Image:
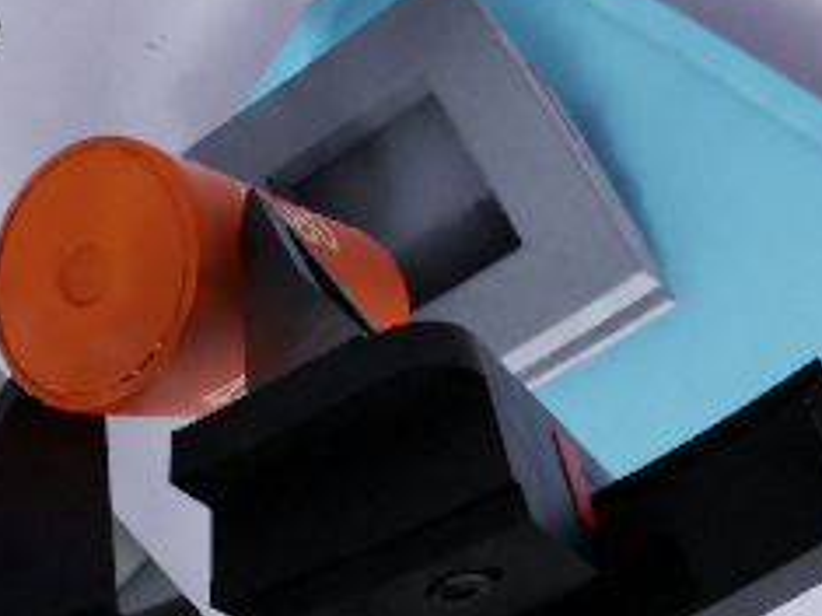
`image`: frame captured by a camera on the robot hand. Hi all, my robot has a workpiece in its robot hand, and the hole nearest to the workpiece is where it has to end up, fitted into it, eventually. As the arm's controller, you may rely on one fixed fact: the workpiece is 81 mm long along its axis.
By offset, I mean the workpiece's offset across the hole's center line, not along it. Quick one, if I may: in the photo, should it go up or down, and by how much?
Up, 28.7 mm
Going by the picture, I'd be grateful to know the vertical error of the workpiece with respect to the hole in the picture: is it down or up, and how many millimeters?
Down, 28.7 mm
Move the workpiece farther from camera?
No
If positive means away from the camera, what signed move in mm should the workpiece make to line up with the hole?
-7.1 mm
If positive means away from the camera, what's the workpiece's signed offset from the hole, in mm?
+7.1 mm
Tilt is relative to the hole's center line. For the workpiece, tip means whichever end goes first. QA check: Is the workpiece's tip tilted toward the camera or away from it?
The tip is tilted 4.4° toward the camera.
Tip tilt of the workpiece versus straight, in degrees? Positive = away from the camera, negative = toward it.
-4.4°
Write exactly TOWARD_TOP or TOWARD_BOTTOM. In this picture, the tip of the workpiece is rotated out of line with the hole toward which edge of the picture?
TOWARD_BOTTOM
